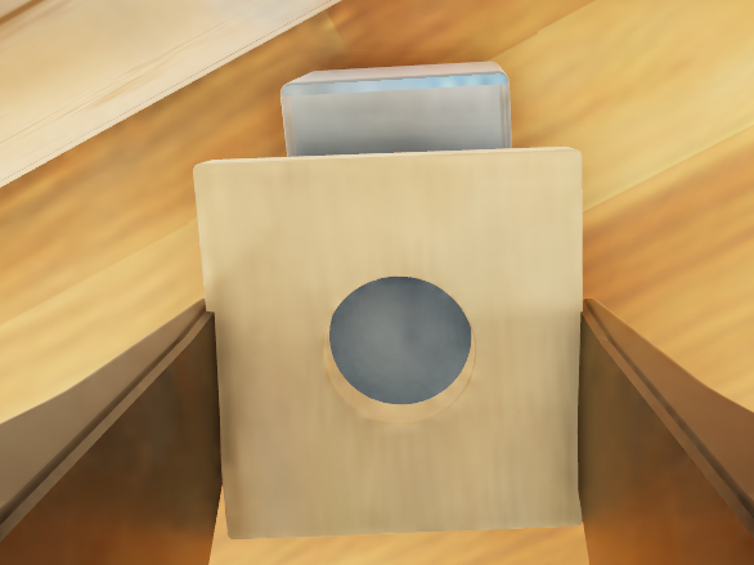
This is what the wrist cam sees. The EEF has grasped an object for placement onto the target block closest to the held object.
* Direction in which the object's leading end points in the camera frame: [-0.06, -0.24, 0.97]
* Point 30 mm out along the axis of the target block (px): (401, 380)
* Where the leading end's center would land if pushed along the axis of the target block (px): (404, 304)
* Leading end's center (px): (399, 337)
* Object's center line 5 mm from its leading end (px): (398, 346)
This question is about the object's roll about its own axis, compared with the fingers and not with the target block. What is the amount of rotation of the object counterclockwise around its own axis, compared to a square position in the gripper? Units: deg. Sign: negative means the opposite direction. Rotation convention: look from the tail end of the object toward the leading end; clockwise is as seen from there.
2.0
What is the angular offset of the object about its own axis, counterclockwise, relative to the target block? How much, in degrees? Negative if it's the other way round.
-1.9
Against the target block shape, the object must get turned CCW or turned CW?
CCW
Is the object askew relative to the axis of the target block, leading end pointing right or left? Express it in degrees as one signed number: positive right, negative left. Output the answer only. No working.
-0.8
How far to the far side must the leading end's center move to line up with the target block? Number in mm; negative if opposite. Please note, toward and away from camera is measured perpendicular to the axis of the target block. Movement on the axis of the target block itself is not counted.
0
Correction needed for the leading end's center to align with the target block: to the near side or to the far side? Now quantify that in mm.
0 mm
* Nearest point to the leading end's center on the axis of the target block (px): (406, 339)
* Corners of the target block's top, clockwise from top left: (275, 84), (509, 71), (528, 501), (324, 514)
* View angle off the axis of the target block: 15.7°
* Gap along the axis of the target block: 15 mm
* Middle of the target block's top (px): (410, 307)
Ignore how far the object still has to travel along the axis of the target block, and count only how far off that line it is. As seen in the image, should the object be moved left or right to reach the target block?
Right
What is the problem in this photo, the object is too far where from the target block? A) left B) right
A
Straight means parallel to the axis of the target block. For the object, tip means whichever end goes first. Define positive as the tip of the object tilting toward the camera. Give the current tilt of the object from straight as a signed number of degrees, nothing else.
-5.0
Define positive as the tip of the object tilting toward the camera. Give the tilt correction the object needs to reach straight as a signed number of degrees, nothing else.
5.0
